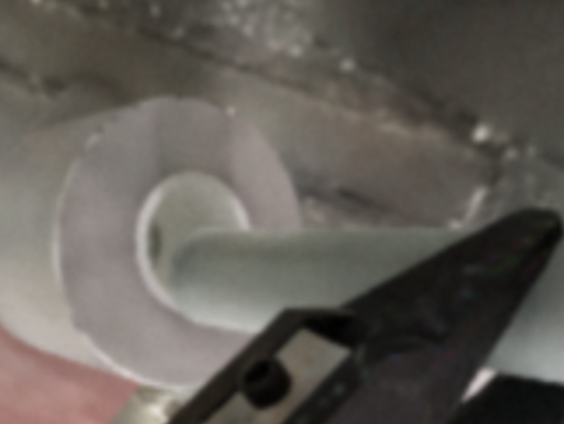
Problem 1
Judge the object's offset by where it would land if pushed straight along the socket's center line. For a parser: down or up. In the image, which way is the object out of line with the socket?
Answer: down
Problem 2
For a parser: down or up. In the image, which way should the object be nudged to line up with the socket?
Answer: up
